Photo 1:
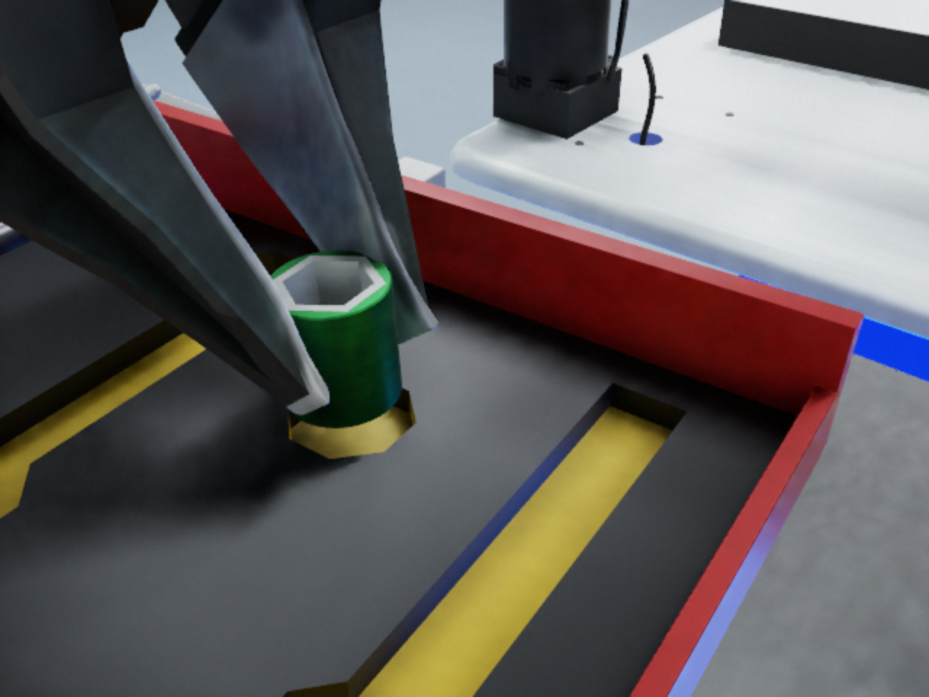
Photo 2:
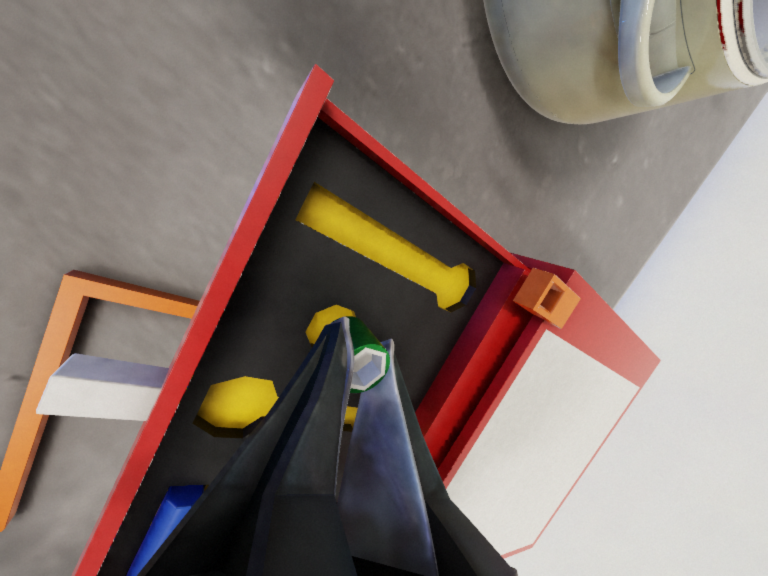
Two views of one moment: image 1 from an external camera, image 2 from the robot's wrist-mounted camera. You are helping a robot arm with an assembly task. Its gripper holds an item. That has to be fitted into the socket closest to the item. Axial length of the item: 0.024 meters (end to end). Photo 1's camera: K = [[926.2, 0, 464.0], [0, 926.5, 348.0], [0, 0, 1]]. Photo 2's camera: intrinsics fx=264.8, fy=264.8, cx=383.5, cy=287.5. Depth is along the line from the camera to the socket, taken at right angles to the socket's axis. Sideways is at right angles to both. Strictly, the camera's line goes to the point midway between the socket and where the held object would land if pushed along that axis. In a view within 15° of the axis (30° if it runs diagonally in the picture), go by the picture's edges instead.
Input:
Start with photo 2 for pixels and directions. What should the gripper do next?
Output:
Shift the item 2 mm to the left and 1 mm nearer to the camera. Then slide it straight in.
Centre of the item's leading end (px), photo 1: (343, 390)
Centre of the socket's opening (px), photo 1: (351, 413)
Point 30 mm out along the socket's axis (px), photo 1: (338, 282)
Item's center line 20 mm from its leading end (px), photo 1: (330, 301)
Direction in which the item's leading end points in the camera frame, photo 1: [0.03, 0.80, 0.60]
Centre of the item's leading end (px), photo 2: (344, 337)
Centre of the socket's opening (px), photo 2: (333, 329)
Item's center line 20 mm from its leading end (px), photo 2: (361, 363)
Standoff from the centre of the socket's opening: 8 mm
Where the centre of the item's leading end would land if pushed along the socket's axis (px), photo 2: (339, 329)
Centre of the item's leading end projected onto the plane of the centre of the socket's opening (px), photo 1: (347, 423)
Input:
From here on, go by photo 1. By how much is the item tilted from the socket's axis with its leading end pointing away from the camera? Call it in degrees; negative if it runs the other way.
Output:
0.5
